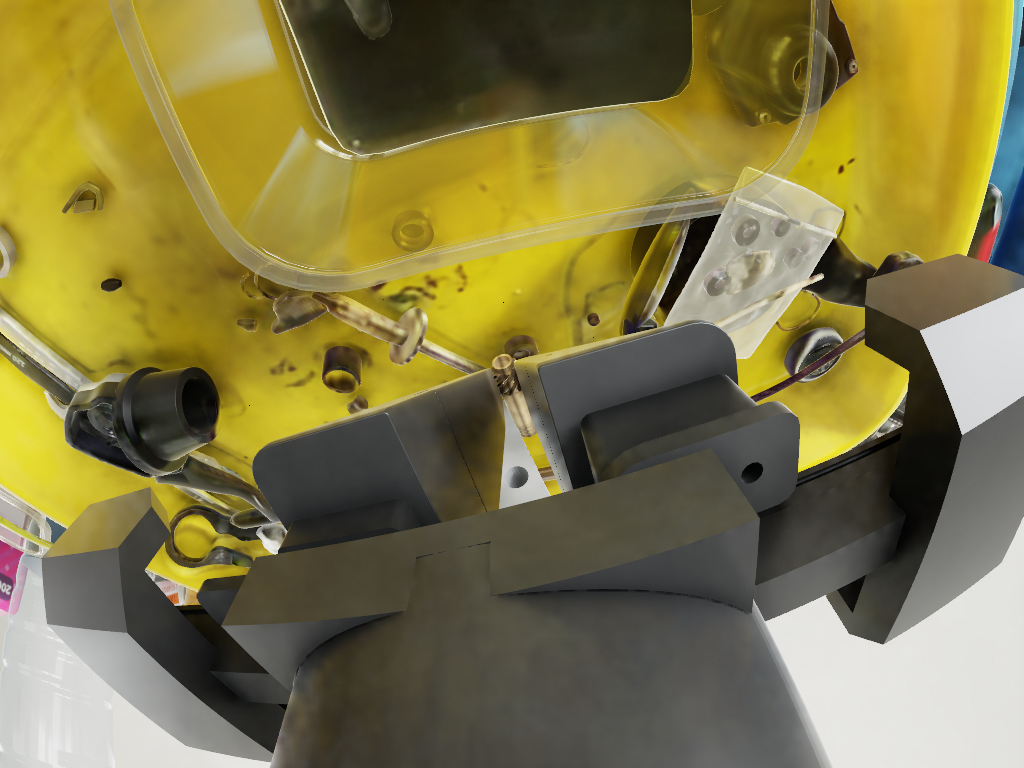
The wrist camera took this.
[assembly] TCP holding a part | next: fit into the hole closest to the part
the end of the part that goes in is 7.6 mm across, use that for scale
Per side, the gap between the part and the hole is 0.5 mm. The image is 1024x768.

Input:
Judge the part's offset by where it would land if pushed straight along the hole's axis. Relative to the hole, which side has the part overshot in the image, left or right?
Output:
Right
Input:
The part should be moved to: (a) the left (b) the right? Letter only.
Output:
a
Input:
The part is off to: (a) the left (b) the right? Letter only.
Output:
b
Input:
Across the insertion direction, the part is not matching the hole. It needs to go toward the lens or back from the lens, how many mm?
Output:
Toward the lens, 8.7 mm.
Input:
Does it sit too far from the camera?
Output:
Yes.
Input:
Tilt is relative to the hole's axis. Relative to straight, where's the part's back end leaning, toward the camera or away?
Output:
It's leaning away from the camera.
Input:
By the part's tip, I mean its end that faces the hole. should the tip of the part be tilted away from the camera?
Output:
yes
